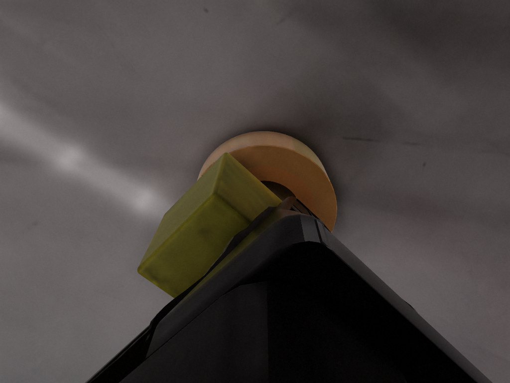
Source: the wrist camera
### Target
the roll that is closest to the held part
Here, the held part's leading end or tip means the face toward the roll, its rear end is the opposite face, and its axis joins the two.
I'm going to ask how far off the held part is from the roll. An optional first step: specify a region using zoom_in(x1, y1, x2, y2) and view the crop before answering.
zoom_in(80, 30, 390, 340)
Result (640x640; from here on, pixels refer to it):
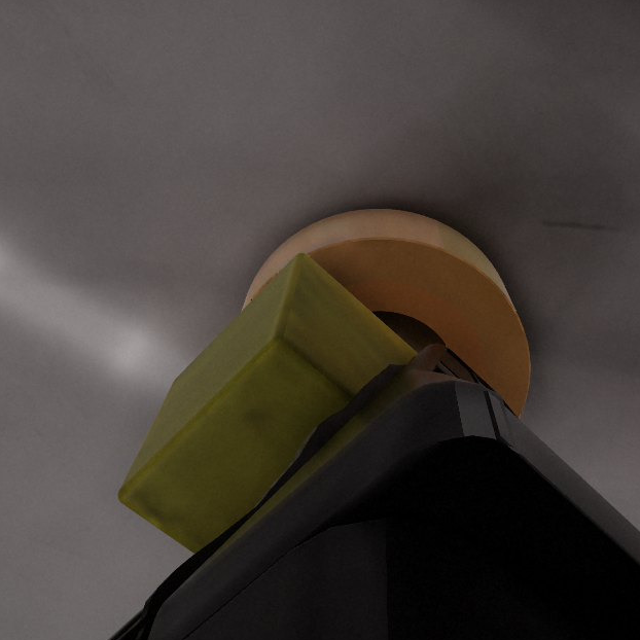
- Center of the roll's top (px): (378, 382)
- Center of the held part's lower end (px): (375, 434)
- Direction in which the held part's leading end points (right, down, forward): [0.01, -0.42, 0.91]
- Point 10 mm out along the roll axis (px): (380, 413)
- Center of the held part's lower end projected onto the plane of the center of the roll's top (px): (374, 396)
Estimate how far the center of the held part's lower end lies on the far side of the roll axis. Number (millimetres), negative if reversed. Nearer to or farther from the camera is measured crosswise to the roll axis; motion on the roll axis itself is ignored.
3
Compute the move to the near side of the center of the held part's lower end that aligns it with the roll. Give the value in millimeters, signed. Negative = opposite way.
3
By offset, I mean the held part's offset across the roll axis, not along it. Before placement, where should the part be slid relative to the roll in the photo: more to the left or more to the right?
It should be slid more to the right.
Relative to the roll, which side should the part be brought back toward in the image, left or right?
Right
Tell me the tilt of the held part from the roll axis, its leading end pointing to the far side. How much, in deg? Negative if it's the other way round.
1
